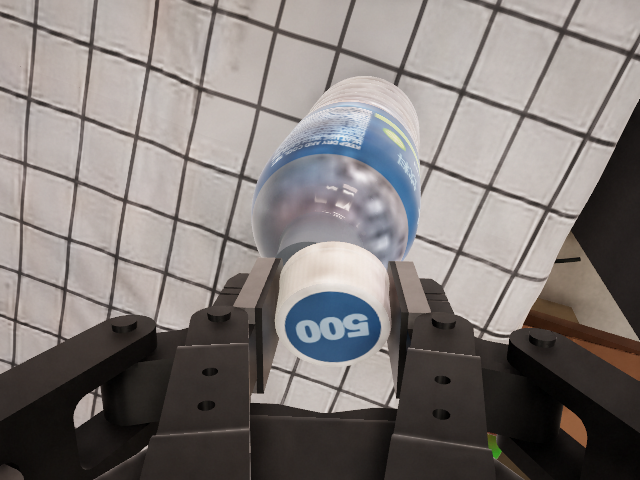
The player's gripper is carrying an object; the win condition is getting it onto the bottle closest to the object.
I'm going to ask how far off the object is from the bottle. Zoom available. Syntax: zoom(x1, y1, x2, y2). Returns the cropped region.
zoom(180, 200, 410, 430)
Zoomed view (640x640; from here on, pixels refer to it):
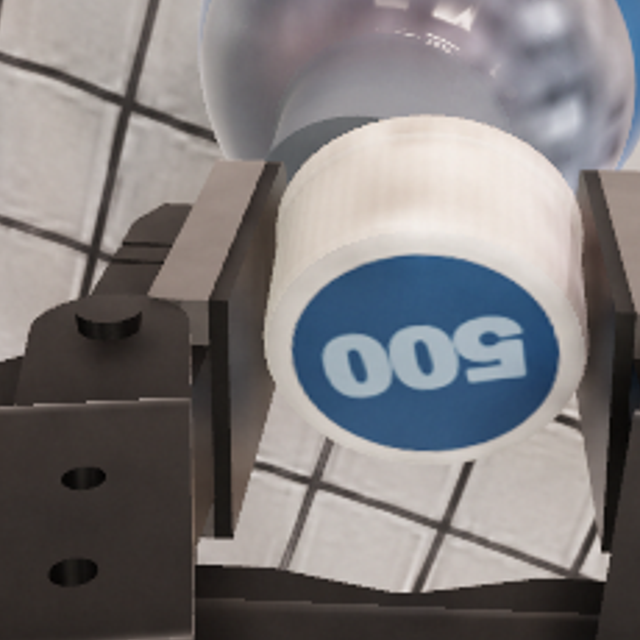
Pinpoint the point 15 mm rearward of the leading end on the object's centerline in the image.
[425, 342]
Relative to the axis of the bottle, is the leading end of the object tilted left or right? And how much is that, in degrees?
left, 9 degrees
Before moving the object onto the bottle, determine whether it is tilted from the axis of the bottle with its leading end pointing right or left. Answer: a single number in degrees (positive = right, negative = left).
-9
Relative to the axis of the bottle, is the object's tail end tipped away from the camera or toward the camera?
away
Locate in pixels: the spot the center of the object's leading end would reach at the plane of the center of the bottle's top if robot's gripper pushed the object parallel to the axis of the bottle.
[436, 212]
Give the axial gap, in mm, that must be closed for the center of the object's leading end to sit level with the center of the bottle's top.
6.1 mm
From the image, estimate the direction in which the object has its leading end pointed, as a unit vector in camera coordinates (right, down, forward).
[0.04, -0.56, 0.82]
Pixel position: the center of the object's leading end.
[429, 240]
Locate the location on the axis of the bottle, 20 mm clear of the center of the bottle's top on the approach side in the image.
[328, 323]
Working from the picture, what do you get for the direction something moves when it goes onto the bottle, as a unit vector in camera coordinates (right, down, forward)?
[0.16, -0.41, 0.90]
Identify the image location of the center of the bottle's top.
[364, 222]
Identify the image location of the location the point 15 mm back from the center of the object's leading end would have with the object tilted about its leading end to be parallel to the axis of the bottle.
[407, 319]
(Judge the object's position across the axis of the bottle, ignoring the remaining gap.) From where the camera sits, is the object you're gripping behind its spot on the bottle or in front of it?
In front
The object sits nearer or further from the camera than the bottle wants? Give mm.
Nearer, 3.8 mm.
